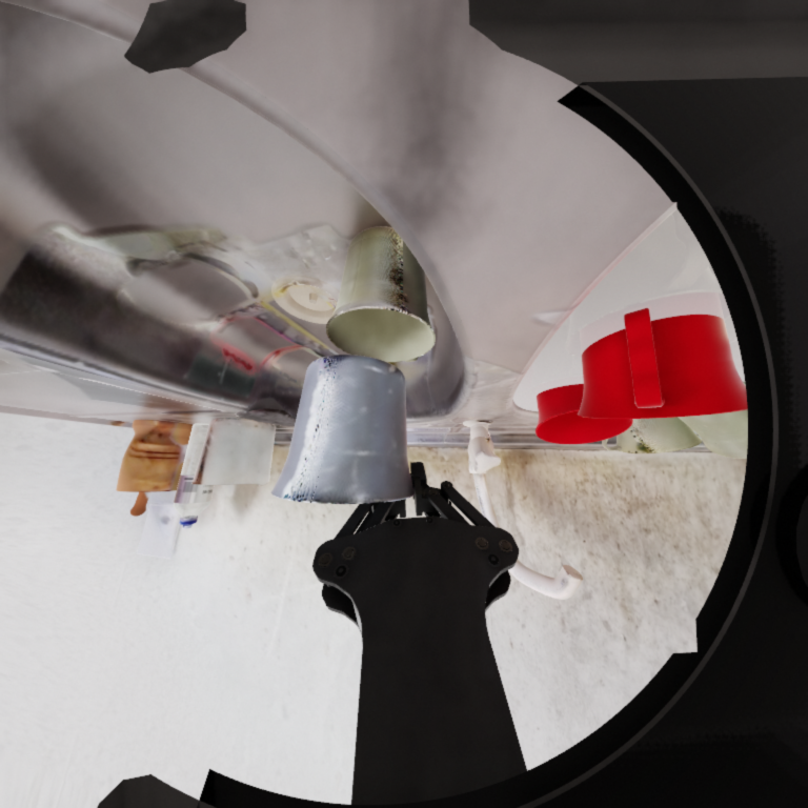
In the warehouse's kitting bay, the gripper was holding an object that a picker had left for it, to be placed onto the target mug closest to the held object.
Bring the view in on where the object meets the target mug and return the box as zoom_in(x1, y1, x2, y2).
zoom_in(150, 130, 550, 530)
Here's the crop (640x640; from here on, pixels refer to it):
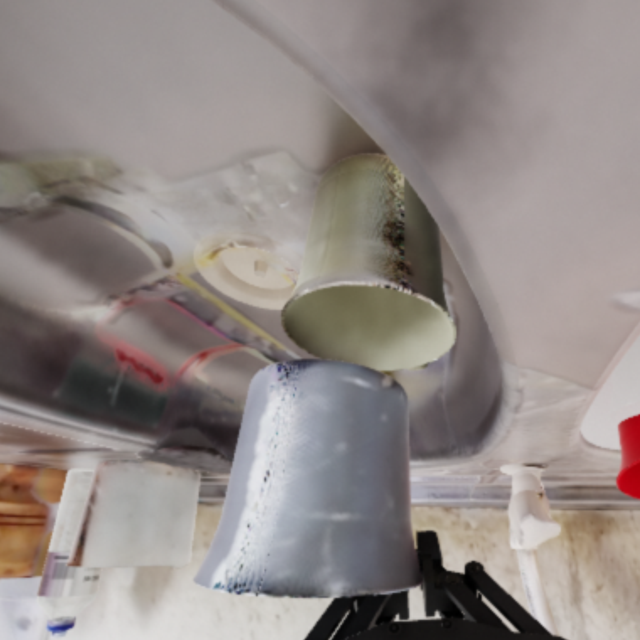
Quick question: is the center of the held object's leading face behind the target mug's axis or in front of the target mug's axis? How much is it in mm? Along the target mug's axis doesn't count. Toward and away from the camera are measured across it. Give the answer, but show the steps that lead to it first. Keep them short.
Leading end at (333, 383), target mug at (370, 336)
Gap along the axis ≈ 32.5 mm
Pushed straight on, it lands at (338, 320)
Its miss has a component of 12.8 px toward the viewer
Scale that way ≈ 1.02 px/mm
Offset = 12.8 / 1.02 = 12.5 mm
=> In front, 12.5 mm
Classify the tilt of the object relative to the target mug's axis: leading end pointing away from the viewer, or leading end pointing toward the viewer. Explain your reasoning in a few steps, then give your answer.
If it were straight, the object would be seen about 69° from end-on
It's seen about 71° from end-on
Its rear end leans 71 - 69 = 2° away from the viewer, so its leading end points toward the viewer
=> Toward
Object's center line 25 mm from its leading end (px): (329, 436)
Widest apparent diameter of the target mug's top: 176 px
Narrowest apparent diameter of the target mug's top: 87 px
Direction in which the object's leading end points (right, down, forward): [0.03, -0.98, 0.21]
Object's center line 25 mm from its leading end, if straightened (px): (328, 436)
